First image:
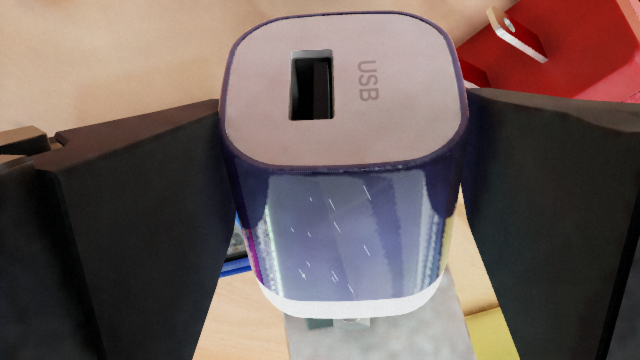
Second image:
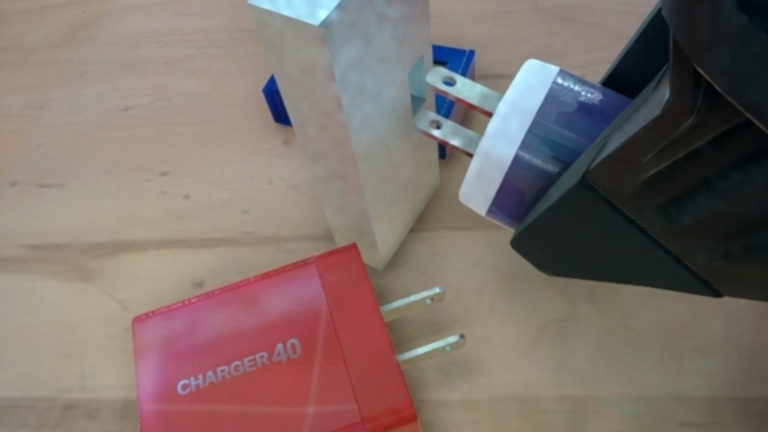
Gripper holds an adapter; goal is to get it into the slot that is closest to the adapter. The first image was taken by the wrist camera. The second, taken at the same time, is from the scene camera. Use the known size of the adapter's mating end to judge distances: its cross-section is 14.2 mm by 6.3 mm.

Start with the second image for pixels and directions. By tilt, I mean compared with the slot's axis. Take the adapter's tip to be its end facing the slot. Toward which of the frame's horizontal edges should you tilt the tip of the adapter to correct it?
Toward the bottom edge
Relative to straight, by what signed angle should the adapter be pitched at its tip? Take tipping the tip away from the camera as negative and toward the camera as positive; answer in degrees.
-10.8°
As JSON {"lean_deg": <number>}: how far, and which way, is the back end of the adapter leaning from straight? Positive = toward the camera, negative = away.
{"lean_deg": -10.8}
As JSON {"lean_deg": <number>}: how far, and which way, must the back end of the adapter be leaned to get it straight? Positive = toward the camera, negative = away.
{"lean_deg": 10.8}
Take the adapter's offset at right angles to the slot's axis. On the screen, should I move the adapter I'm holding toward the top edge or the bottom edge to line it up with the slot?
top
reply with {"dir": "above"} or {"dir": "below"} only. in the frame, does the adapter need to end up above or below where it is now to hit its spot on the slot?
{"dir": "above"}
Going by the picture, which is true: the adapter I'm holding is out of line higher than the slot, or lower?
lower
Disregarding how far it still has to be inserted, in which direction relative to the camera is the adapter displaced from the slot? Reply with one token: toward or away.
toward
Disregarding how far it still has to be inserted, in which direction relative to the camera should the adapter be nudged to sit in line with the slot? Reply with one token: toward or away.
away
